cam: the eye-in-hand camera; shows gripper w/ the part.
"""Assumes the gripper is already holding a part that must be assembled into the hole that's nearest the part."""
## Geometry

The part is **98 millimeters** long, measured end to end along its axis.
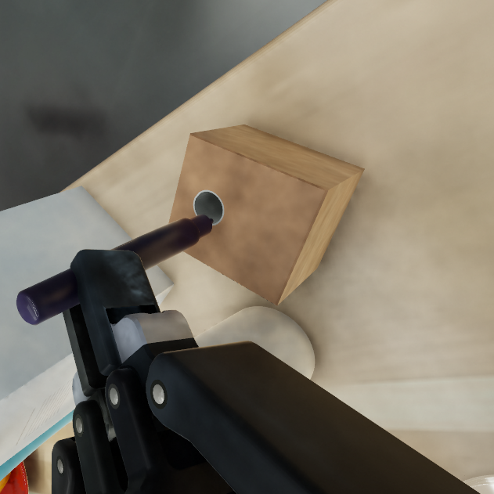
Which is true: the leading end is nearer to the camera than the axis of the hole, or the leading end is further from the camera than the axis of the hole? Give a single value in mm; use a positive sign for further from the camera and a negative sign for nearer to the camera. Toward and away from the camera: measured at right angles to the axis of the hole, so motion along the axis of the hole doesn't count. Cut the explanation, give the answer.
-0.1
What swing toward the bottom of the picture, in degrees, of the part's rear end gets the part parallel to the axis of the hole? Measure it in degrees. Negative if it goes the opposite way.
-0.8
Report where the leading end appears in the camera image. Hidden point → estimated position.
(212, 220)
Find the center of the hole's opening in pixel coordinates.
(208, 208)
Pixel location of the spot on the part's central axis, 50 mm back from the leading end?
(139, 256)
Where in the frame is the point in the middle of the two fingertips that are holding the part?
(97, 268)
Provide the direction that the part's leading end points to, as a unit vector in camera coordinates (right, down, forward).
[0.62, -0.31, 0.72]
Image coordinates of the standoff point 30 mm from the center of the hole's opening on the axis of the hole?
(167, 224)
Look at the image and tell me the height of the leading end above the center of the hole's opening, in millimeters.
1.3 mm
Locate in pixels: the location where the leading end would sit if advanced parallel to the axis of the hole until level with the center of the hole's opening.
(213, 219)
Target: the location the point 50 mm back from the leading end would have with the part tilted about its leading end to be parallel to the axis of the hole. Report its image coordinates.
(138, 254)
